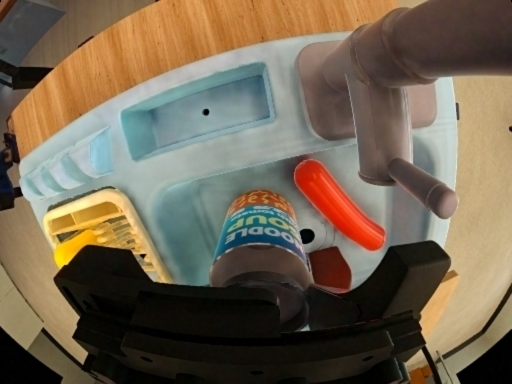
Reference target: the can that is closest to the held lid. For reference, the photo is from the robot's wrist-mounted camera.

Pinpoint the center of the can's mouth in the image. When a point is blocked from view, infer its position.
(259, 283)
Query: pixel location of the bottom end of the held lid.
(260, 303)
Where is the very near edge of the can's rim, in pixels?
(260, 243)
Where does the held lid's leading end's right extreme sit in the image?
(305, 301)
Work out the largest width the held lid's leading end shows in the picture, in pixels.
90 px
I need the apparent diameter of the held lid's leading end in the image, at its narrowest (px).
56 px
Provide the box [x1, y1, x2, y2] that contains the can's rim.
[210, 244, 308, 313]
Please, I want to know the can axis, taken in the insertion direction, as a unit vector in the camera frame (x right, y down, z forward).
[0.03, -0.36, 0.93]
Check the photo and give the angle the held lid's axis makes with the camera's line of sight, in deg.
51°
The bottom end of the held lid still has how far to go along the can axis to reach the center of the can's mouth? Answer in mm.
1 mm
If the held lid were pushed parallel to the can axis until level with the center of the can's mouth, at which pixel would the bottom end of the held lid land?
(260, 301)
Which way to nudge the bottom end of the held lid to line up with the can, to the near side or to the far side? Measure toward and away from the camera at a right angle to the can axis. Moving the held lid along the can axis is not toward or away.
near side
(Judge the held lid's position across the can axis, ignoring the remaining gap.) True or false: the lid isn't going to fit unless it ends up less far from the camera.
True
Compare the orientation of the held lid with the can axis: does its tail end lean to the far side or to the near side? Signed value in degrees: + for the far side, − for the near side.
1
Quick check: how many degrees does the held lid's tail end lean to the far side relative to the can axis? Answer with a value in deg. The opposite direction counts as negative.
1
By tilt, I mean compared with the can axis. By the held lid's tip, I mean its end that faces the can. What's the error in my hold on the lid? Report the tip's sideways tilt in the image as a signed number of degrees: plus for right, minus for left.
-2°
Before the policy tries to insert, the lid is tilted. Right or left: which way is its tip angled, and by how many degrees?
Left, 2 degrees
